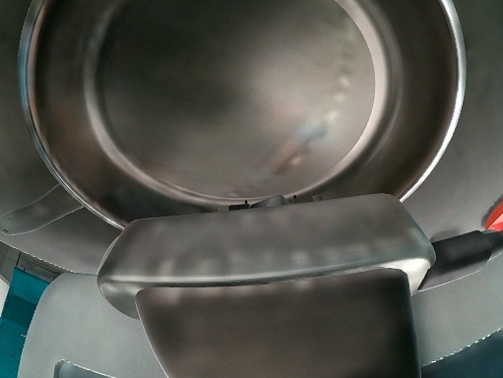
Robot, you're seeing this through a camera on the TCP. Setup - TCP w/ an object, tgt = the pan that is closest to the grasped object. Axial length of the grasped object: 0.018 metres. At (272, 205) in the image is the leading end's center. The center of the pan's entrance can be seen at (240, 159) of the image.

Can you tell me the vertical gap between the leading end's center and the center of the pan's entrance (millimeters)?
14 mm
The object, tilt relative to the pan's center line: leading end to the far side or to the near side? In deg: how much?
near side, 0.3°
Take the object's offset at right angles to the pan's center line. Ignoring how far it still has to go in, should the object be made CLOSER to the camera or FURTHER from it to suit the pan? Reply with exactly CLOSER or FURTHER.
CLOSER
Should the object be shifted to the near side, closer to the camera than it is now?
Yes
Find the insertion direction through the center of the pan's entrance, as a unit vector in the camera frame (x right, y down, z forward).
[-0.03, -0.78, 0.62]
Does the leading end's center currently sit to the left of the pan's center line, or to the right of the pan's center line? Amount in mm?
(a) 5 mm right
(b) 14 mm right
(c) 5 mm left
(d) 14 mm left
b
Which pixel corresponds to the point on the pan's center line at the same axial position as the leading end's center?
(240, 181)
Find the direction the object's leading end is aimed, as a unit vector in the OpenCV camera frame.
[-0.03, -0.78, 0.62]
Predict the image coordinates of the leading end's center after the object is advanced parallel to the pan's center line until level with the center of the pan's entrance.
(270, 184)
